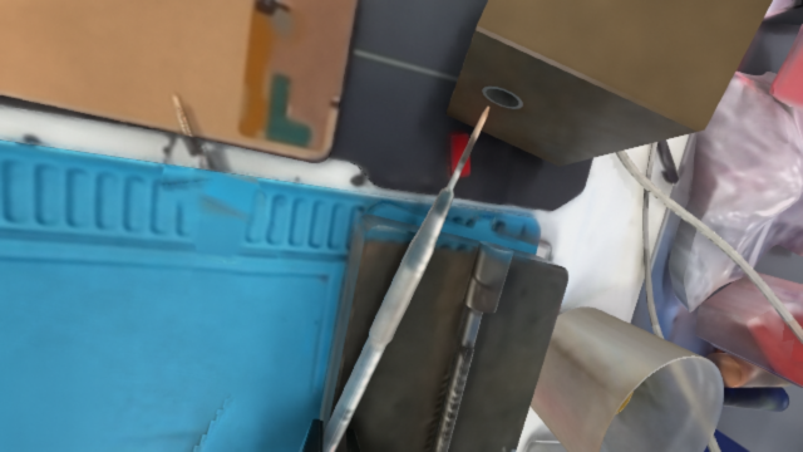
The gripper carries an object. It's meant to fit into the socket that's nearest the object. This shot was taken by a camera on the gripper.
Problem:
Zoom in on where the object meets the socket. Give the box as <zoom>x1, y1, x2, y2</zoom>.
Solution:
<zoom>410, 50, 580, 220</zoom>
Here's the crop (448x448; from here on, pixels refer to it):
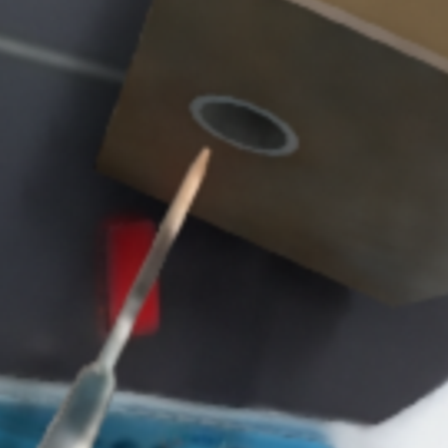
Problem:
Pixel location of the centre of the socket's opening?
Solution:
(243, 126)
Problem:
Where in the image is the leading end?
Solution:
(207, 148)
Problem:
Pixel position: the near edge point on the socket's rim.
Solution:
(251, 109)
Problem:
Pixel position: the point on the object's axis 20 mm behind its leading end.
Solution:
(119, 334)
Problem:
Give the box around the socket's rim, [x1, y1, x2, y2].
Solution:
[200, 101, 287, 149]
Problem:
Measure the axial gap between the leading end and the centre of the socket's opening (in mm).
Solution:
4.8
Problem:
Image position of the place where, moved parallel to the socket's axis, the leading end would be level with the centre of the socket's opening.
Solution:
(228, 103)
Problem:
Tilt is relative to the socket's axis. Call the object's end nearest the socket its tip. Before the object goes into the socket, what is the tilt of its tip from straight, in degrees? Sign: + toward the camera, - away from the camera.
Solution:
+4.3°
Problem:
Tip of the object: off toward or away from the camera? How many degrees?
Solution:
Toward, 4.3°
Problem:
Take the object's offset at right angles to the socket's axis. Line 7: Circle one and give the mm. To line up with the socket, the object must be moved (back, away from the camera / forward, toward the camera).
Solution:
Back, away from the camera, 4.0 mm
